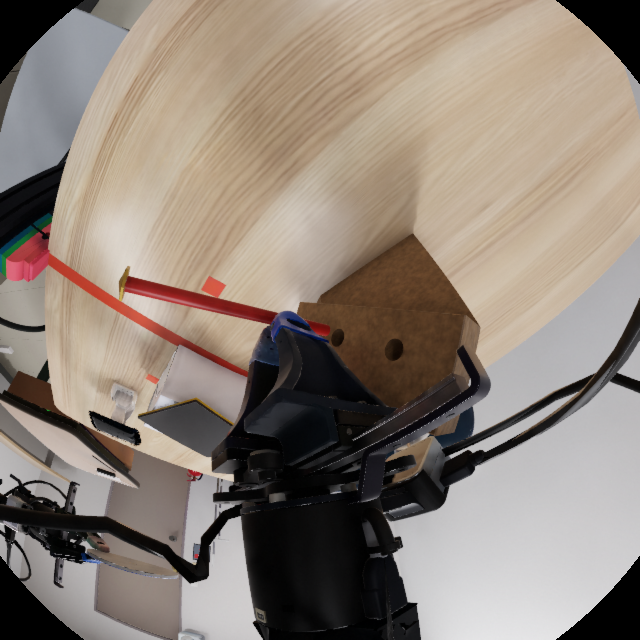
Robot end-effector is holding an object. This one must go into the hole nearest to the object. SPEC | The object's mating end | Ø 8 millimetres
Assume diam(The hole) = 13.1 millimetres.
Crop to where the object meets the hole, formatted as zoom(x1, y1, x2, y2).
zoom(280, 280, 380, 380)
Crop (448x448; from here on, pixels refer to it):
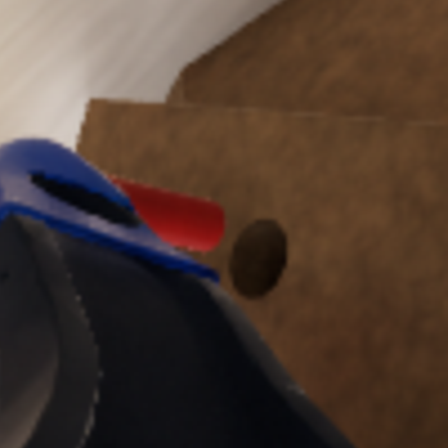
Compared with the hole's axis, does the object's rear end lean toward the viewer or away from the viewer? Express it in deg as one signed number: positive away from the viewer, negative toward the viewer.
-1
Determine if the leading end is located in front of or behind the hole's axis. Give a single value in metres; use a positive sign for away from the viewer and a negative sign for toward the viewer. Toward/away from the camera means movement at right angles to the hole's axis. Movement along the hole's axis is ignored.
0.0023
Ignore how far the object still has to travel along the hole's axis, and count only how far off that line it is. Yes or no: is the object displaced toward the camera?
No
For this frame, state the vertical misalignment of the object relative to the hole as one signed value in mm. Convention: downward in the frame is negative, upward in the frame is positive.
+2.6 mm
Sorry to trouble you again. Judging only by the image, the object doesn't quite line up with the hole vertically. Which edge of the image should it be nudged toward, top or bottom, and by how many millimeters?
Bottom, 2.6 mm
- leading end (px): (218, 228)
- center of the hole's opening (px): (258, 258)
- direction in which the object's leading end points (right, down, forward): [0.76, 0.19, 0.62]
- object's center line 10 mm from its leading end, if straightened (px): (169, 212)
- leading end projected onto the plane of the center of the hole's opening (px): (253, 239)
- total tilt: 4°
